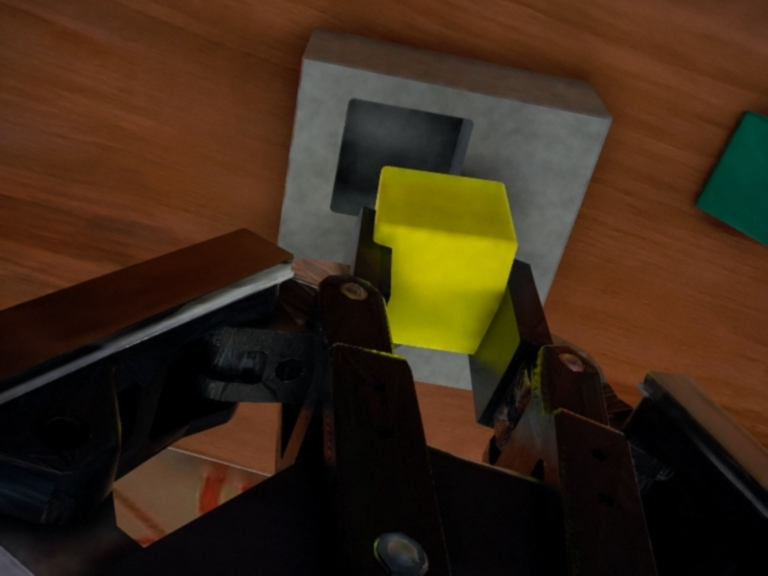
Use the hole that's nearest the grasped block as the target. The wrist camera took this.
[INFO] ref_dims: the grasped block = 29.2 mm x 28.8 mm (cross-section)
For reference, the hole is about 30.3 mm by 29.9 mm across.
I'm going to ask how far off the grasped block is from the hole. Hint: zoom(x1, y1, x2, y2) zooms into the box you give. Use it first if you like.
zoom(260, 60, 570, 370)
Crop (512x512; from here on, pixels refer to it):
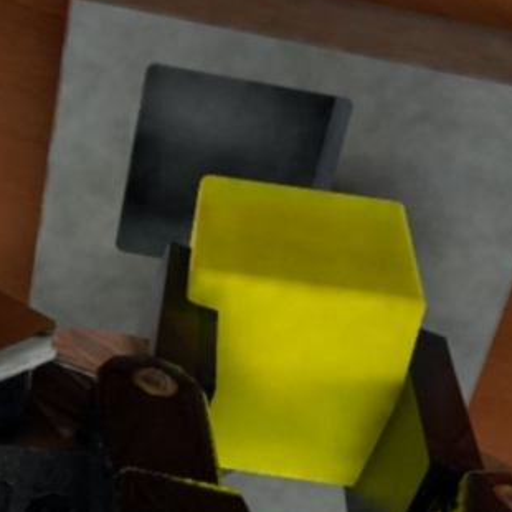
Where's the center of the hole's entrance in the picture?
x=230, y=177
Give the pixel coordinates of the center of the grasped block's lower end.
x=285, y=275
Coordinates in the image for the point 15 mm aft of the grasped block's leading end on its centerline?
x=286, y=327
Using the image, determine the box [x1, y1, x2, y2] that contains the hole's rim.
[114, 59, 354, 285]
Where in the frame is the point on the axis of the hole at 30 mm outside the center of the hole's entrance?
x=229, y=271
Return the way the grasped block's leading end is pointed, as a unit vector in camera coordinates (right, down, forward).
[0.04, -0.53, 0.84]
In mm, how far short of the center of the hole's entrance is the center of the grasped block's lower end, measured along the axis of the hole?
8.9 mm
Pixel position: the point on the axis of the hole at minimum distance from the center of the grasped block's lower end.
x=229, y=202
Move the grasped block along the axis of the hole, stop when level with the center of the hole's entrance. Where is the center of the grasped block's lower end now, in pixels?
x=283, y=248
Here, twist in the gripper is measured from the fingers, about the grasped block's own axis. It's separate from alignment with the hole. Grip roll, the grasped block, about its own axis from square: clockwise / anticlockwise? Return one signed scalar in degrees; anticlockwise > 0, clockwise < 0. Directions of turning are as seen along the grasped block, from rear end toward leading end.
11.4
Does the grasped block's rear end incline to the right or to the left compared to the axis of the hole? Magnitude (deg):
1.0° left
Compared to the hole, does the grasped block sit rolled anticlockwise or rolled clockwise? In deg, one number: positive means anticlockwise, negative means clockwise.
2.5
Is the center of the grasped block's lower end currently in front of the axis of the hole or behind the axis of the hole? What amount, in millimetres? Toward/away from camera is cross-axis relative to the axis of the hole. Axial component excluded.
11.8 mm behind
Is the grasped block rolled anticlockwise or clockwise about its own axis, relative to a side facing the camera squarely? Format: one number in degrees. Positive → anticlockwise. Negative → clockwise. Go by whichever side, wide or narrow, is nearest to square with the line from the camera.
-12.1
